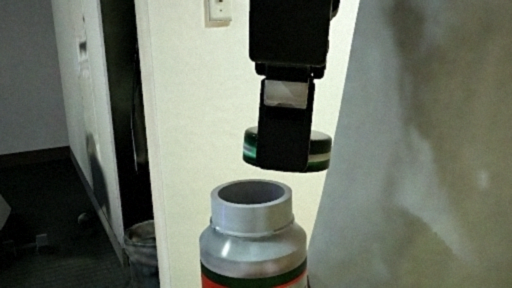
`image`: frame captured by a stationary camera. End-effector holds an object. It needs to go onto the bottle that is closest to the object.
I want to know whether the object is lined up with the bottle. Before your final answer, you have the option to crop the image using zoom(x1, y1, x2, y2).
zoom(150, 30, 380, 260)
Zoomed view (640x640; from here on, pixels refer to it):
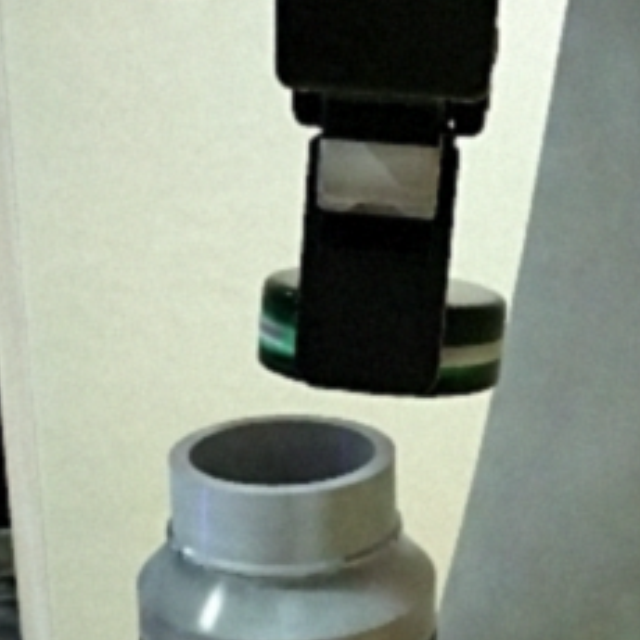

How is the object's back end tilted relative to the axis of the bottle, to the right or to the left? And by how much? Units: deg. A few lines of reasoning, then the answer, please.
Bottom at (377, 368)
10 mm back along its center line: (383, 308)
If it were straight, that would be at (376, 309)
The difference has a component of 6.9 px to the right
At about 6.18 px/mm, that's 6.9 / 6.18 = 1.1 mm
Its back end leans asin(1.1 / 10) = 6° that way, so its bottom points to the left
=> right, 6°

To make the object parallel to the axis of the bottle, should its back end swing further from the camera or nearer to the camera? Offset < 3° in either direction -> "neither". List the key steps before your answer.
If it were straight, the object would be seen about 73° from end-on
It's seen about 78° from end-on
Its back end leans 78 - 73 = 5° further from the camera, so its bottom points nearer to the camera
=> nearer
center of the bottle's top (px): (281, 451)
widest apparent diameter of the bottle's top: 229 px
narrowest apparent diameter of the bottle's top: 79 px
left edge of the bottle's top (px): (167, 454)
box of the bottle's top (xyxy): [167, 414, 395, 493]
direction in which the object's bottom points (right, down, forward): [-0.08, 0.98, 0.18]
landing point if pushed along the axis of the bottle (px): (379, 446)
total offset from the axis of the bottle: 16.1 mm
